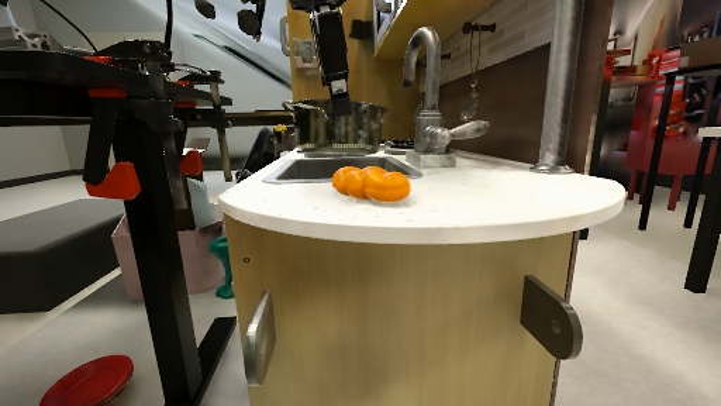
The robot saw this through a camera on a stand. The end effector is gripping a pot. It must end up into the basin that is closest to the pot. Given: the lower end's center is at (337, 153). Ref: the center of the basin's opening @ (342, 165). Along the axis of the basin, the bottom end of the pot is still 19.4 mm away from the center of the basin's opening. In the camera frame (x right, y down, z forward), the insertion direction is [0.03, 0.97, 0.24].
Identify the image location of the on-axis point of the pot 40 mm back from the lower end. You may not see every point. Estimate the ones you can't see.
(338, 124)
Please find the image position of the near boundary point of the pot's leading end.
(337, 152)
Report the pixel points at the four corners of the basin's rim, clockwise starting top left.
(272, 180), (296, 159), (384, 156), (414, 175)
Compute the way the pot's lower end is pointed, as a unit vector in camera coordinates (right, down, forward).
[-0.04, 0.99, 0.12]
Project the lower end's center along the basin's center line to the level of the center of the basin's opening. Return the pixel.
(338, 167)
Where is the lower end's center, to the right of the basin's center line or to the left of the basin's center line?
left
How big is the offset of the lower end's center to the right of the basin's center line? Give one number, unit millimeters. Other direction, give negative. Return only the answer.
-6
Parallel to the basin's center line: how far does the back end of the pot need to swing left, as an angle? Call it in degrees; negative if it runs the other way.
4.2
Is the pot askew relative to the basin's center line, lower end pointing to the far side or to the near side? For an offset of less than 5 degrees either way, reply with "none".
near side
